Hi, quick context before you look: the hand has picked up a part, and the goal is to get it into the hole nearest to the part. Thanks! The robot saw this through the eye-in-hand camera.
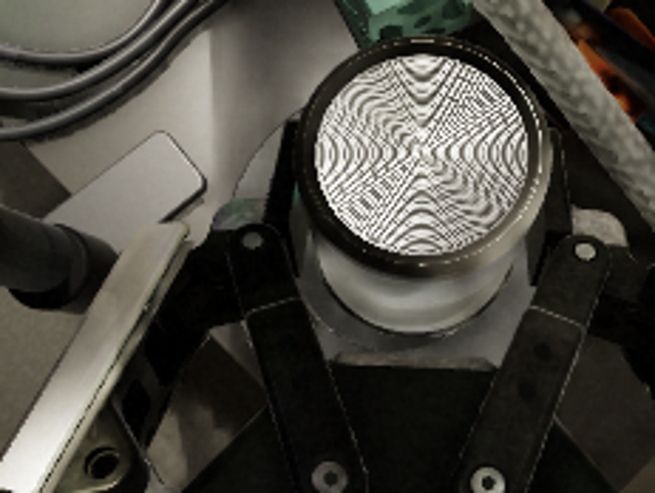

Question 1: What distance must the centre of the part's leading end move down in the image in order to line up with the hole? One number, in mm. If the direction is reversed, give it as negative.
2.0

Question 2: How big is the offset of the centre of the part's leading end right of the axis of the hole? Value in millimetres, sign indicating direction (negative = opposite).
6.6

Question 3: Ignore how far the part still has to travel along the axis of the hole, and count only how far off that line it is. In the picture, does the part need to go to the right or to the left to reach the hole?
It needs to go to the left.

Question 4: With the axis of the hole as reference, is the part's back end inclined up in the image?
yes

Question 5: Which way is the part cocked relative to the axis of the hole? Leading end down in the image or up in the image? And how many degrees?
6° down

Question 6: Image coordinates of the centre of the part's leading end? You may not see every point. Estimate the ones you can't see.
(414, 236)

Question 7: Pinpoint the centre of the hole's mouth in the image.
(393, 244)

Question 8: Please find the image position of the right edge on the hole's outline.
(499, 244)

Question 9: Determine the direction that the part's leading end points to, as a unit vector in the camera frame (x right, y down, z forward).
[0.02, 0.27, 0.96]

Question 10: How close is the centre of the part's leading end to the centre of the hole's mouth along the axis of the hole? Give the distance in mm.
Unclear when looking along the axis: roughly 0 to 8 mm. A side view would settle it.

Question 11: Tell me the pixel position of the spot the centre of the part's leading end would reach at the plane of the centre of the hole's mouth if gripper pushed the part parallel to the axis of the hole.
(414, 238)
